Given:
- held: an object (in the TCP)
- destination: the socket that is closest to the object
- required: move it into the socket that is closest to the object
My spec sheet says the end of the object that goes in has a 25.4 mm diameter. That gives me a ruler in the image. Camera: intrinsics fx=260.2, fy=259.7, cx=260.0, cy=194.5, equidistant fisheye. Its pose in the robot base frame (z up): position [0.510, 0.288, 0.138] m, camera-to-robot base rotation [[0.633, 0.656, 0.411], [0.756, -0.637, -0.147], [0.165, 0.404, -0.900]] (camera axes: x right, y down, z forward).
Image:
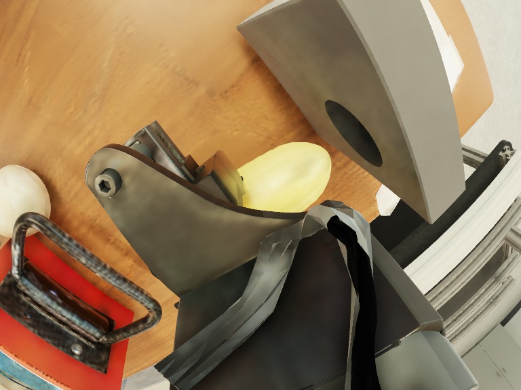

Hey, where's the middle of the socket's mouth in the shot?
(353, 134)

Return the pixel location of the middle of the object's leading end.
(327, 152)

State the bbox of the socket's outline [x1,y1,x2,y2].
[324, 99, 382, 166]

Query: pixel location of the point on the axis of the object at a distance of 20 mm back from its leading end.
(287, 180)

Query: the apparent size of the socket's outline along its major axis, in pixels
85

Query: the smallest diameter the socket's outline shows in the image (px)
23

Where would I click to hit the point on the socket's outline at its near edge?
(363, 125)

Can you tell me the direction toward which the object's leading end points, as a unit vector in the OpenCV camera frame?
[0.81, -0.55, -0.20]

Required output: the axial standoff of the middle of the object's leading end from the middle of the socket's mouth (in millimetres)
9

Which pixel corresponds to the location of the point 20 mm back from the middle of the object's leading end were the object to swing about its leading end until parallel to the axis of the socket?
(290, 184)

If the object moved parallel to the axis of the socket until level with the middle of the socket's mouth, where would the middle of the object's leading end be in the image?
(344, 138)

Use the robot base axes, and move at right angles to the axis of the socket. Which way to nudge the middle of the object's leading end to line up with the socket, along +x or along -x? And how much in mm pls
6 mm -x

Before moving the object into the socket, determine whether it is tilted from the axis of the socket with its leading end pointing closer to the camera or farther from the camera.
closer

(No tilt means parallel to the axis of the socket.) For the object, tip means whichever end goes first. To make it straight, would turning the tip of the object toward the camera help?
No

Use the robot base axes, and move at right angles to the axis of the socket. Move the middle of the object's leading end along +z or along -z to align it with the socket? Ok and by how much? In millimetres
14 mm +z

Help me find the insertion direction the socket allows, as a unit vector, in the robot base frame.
[0.00, 1.00, 0.00]

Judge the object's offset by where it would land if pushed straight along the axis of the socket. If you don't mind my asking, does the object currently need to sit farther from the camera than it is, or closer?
closer

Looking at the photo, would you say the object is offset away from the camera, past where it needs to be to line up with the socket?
Yes

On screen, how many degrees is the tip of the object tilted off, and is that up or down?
6°, down

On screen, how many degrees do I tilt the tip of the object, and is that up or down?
6°, up
